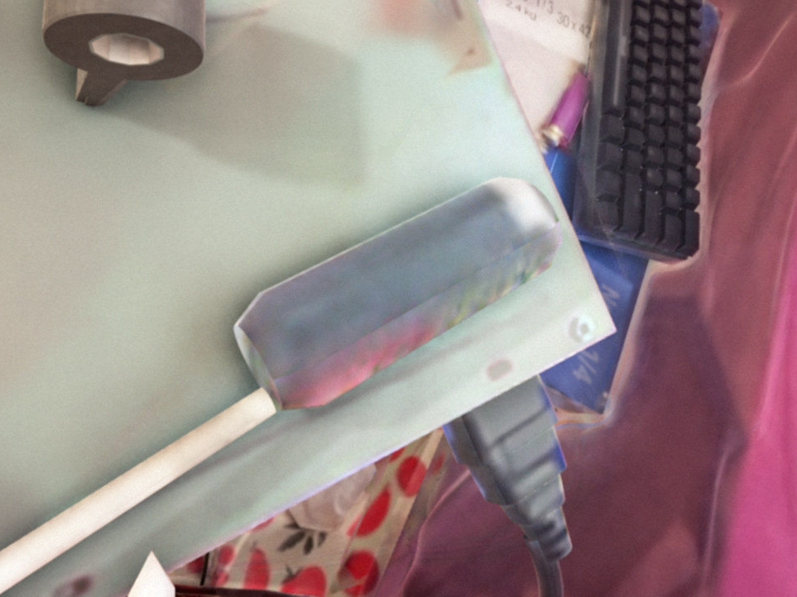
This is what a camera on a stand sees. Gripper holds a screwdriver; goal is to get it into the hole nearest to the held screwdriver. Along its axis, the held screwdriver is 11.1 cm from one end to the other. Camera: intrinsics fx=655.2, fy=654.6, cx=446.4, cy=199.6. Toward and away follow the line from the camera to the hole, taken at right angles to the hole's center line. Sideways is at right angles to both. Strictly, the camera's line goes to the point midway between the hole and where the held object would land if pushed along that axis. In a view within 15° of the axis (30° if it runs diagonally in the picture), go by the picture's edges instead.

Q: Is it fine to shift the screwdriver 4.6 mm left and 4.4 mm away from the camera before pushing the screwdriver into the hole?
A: No. Swing the screwdriver's rear end 2 degrees towards the camera, pivoting on its leading end. Then make that move, and guide it straight in.
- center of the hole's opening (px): (127, 50)
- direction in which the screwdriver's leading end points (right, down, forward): [-0.08, -0.98, 0.20]
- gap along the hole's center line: 69.7 mm
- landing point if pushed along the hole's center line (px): (161, 40)
